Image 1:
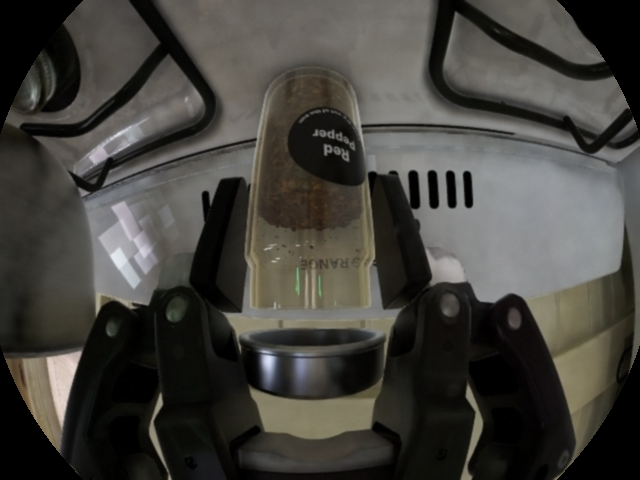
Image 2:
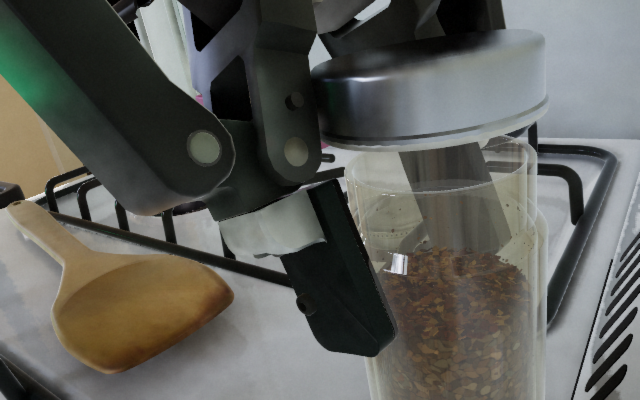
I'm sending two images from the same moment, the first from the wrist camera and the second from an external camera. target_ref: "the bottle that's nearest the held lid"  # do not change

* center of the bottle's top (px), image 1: (310, 308)
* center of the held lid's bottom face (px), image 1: (312, 334)
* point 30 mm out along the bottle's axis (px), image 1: (311, 393)
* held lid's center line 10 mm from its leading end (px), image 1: (312, 364)
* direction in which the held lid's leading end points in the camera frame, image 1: [-0.02, -0.96, 0.27]
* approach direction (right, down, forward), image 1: [-0.02, -0.97, 0.26]
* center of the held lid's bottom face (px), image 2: (425, 117)
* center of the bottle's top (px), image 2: (435, 157)
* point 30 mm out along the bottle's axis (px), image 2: (423, 5)
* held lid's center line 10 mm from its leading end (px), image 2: (421, 68)
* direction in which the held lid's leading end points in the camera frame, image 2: [0.17, 0.92, 0.36]
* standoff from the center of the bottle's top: 8.4 mm
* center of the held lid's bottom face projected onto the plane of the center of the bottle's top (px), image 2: (429, 156)
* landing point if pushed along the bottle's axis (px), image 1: (311, 308)
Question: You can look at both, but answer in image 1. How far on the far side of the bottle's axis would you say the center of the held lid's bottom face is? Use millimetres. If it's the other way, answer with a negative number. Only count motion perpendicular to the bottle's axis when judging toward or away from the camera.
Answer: -2.0
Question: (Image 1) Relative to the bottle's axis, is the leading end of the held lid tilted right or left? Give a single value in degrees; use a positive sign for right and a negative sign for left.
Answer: 0
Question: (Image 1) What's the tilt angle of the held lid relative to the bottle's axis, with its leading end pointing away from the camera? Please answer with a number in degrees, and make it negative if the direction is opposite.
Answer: 1
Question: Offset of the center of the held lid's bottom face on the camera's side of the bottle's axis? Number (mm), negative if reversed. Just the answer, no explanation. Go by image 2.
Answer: -1.6
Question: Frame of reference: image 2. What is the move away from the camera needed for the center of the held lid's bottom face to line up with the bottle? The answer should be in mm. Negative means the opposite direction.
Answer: -1.6
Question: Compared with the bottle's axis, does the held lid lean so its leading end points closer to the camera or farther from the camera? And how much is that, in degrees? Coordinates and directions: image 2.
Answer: closer, 1°
